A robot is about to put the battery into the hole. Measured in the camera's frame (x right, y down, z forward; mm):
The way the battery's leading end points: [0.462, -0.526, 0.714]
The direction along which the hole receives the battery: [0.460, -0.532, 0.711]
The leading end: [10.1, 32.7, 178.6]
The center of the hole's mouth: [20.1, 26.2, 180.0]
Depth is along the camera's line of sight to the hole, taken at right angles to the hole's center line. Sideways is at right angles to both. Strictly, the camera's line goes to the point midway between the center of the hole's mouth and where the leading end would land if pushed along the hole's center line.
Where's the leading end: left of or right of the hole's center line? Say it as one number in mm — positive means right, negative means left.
-5

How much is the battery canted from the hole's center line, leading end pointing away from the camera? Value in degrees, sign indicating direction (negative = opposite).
0

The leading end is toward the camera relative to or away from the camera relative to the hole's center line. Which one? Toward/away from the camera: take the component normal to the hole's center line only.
Away
